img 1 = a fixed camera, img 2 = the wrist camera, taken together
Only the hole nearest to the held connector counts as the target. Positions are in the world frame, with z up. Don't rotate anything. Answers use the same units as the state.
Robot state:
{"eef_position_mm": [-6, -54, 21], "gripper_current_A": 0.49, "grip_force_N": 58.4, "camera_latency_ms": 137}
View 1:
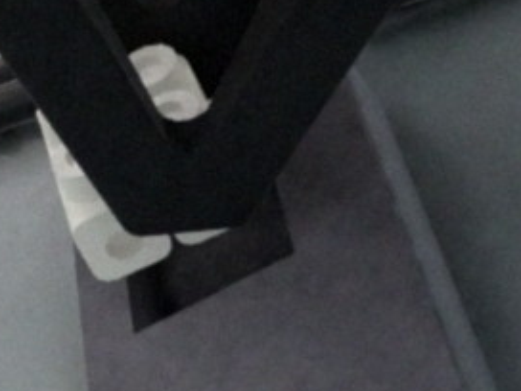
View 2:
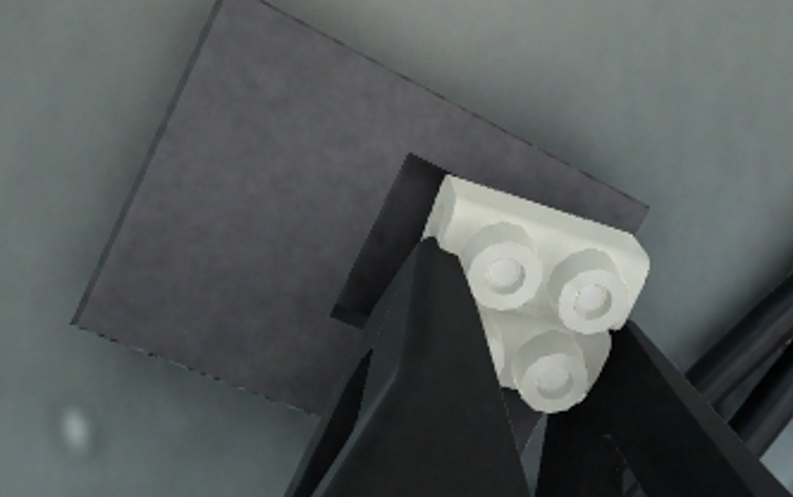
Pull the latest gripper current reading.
0.49 A
